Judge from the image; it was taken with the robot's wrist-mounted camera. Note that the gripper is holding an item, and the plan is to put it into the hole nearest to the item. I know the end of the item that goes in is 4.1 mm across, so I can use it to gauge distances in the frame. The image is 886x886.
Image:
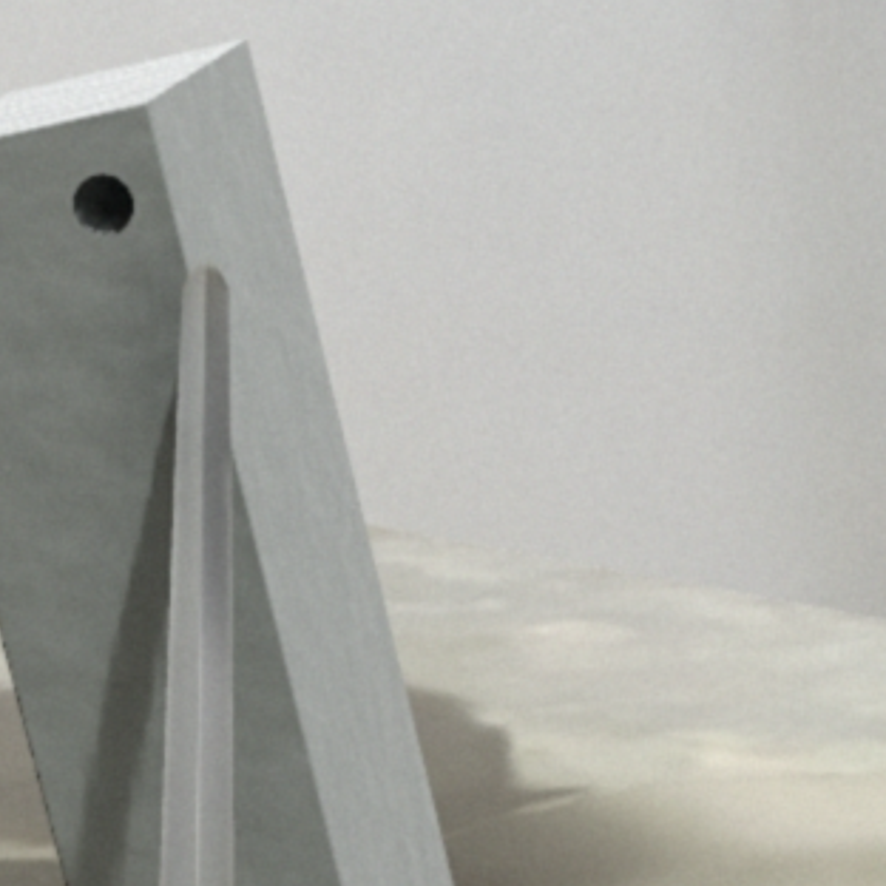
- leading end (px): (206, 268)
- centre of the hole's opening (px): (103, 205)
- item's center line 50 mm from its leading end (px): (202, 484)
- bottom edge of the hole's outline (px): (104, 236)
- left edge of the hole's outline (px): (72, 204)
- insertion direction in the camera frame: [0.15, -0.20, 0.97]
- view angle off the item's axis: 18°
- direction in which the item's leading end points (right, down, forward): [-0.04, -0.33, 0.94]
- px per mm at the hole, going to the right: 11.3
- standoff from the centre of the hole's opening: 1.6 mm
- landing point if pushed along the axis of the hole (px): (209, 265)
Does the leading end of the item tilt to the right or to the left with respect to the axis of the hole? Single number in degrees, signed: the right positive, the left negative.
-11
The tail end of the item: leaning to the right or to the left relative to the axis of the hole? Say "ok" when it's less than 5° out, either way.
right
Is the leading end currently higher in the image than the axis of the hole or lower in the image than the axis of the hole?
lower
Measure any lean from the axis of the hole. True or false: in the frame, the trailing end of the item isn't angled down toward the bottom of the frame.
False
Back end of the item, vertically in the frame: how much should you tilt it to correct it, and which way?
8°, up
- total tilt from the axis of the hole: 13°
